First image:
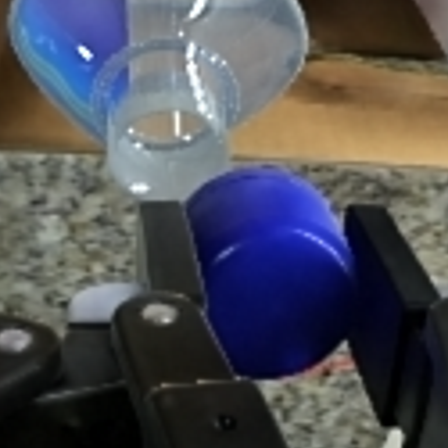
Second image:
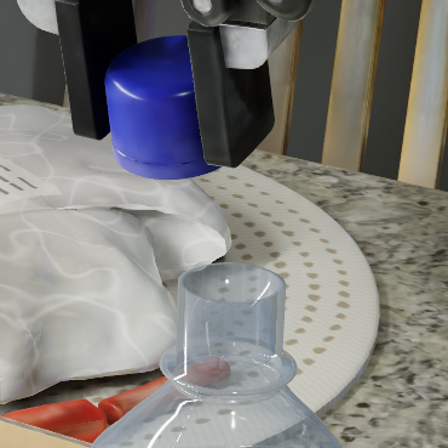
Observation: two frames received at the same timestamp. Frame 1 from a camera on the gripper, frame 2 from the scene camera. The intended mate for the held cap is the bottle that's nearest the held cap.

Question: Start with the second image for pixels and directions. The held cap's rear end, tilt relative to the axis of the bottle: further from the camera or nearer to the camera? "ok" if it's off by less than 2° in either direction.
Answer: Nearer
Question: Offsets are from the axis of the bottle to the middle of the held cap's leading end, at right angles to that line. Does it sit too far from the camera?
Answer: Yes.
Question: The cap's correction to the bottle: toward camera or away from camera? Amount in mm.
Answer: Toward camera, 3 mm.
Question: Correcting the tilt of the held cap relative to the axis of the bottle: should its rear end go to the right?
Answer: Yes
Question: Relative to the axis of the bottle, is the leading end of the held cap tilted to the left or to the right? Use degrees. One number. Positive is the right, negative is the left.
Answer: 8
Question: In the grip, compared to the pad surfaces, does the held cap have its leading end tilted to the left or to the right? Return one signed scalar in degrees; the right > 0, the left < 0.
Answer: 0
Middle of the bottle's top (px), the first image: (169, 157)
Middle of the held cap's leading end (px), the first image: (252, 246)
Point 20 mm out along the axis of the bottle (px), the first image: (173, 218)
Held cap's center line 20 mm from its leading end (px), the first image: (272, 303)
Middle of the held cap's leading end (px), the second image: (179, 146)
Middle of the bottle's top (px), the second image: (232, 283)
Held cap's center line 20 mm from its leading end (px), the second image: (169, 69)
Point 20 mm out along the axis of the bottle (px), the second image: (235, 202)
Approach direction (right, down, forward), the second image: [-0.04, 0.93, 0.37]
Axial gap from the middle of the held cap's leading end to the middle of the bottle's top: 32 mm
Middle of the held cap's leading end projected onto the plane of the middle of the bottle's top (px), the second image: (175, 275)
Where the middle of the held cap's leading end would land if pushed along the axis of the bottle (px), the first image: (236, 144)
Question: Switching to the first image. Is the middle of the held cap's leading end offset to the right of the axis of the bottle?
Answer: Yes
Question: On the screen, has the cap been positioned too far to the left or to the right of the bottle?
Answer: It has been positioned too far to the right.
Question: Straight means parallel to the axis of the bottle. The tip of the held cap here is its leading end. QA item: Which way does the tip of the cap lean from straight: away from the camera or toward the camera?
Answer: The tip leans 12° away from the camera.
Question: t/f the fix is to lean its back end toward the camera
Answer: false
